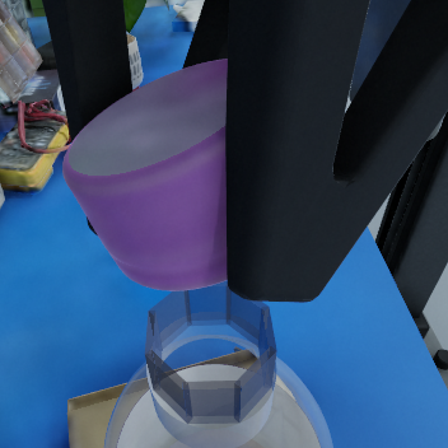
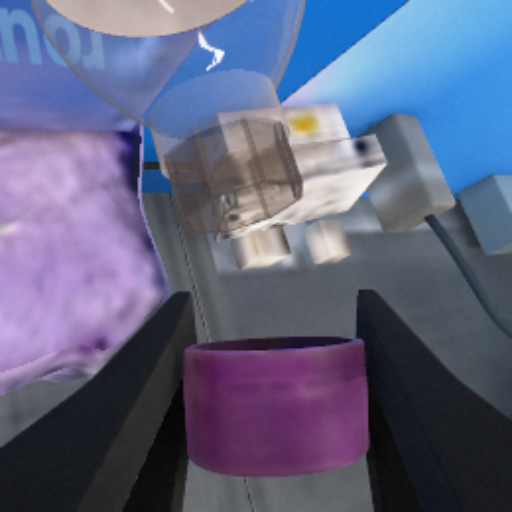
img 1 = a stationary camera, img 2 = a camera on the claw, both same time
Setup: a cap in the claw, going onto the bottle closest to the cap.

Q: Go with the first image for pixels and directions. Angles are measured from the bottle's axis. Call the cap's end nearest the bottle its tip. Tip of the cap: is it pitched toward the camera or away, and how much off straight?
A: Toward, 3°

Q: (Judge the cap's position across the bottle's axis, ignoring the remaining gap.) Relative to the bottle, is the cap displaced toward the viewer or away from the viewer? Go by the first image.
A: Away from the viewer

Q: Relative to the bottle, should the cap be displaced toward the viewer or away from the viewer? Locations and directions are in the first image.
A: Toward the viewer

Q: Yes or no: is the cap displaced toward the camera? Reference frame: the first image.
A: No

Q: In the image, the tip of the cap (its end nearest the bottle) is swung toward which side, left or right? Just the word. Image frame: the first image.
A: right

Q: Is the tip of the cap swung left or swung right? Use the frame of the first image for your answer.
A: It's swung right.

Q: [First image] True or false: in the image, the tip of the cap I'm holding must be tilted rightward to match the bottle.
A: False
